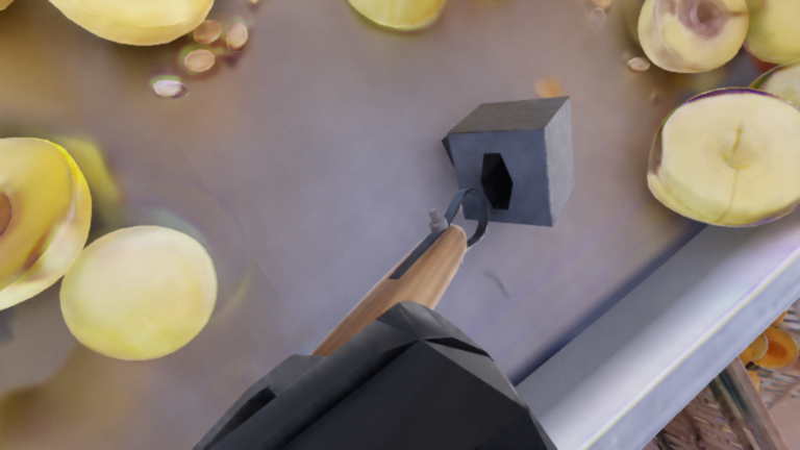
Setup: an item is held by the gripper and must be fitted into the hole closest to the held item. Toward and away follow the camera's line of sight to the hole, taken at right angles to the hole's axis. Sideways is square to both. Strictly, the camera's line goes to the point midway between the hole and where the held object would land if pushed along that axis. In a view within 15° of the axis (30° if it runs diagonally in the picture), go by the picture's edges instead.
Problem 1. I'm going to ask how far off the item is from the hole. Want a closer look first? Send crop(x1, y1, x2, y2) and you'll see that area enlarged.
crop(380, 80, 620, 320)
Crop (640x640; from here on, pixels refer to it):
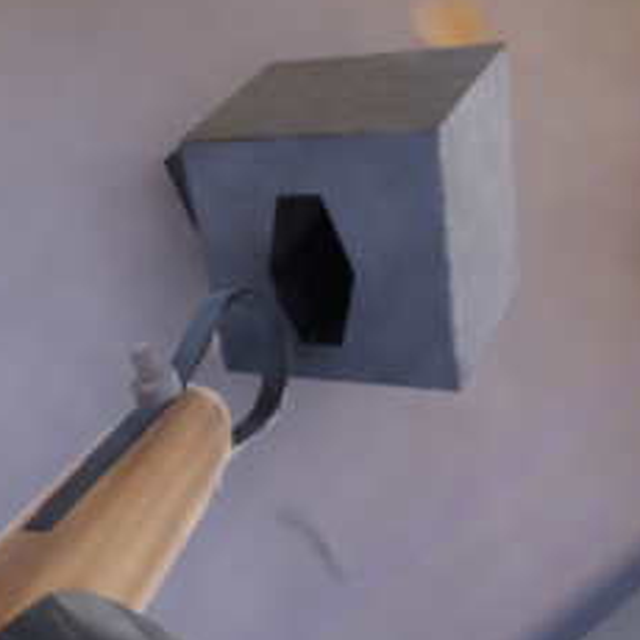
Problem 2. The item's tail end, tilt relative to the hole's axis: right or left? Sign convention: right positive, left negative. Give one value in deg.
0.3
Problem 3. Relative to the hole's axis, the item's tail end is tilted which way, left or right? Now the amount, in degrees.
0.3° right
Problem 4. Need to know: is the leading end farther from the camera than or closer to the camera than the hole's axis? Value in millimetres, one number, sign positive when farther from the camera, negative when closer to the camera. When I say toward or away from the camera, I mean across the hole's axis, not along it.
8.5
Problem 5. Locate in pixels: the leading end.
(272, 320)
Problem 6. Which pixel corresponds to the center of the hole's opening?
(310, 272)
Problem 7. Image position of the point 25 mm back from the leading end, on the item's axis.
(195, 417)
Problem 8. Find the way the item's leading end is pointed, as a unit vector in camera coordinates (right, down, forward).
[0.52, -0.53, 0.66]
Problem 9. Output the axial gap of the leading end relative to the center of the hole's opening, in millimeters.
2.9
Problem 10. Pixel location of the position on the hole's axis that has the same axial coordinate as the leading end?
(302, 282)
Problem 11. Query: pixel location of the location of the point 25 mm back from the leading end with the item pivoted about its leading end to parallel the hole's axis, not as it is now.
(194, 417)
